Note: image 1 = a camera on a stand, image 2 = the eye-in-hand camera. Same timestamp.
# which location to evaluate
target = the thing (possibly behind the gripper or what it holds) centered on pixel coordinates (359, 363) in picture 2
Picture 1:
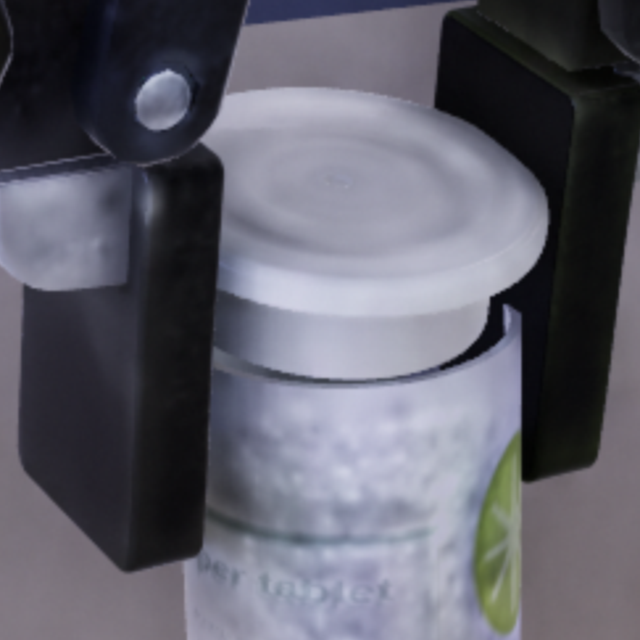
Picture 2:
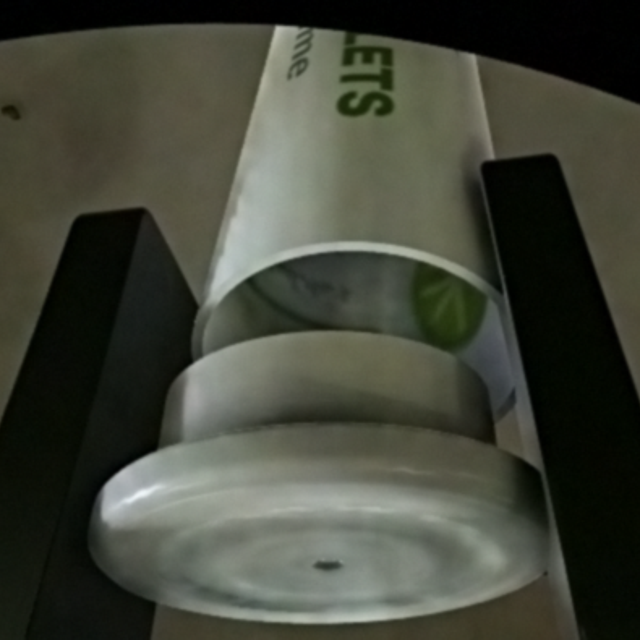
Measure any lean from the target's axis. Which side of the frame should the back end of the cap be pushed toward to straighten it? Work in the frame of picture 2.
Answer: Left

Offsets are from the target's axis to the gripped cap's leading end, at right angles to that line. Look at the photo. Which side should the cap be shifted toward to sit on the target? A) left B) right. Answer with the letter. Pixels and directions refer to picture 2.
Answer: B

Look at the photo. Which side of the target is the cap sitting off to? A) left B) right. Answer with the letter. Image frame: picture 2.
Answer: A

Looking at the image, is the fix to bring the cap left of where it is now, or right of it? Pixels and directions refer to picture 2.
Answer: The fix is to bring it right.

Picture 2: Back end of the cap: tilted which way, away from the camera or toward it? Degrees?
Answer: Away from the camera, 10°

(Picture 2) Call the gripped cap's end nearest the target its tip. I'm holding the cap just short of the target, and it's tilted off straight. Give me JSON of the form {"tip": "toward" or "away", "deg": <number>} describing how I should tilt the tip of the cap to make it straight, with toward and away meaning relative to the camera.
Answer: {"tip": "away", "deg": 10}

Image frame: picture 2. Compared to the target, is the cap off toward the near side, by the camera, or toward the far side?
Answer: Toward the far side, 1.9 mm.
